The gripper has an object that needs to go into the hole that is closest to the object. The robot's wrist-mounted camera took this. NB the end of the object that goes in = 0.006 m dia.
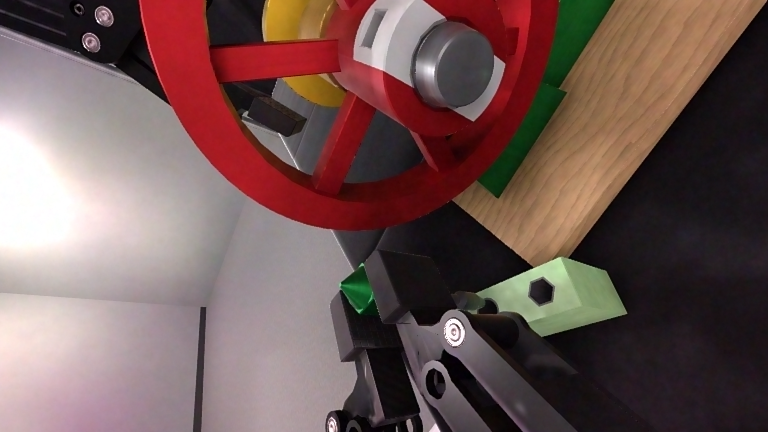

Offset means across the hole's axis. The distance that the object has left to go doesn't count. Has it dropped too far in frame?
No

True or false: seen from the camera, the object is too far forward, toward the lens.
True
